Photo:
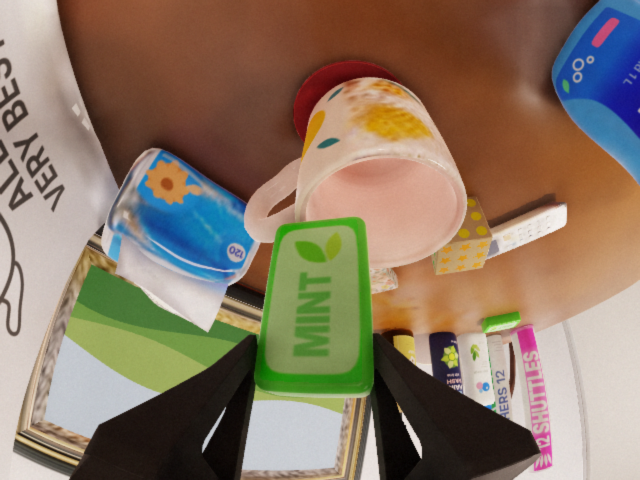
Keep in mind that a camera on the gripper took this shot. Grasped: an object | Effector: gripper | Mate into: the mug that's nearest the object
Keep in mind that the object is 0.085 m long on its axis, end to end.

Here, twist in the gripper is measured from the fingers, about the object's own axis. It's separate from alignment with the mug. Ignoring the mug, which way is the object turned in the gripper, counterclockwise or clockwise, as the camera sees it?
It's turned counterclockwise in the gripper.

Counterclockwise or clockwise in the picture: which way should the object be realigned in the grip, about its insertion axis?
clockwise

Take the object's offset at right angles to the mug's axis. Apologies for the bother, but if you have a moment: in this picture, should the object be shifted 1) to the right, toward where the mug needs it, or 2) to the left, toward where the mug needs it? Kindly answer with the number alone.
1

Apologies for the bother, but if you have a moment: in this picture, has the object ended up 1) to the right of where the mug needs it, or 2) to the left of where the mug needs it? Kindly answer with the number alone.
2

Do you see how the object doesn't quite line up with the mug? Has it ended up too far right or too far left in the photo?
It's ended up too far left.

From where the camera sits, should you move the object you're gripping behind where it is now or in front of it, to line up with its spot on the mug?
In front
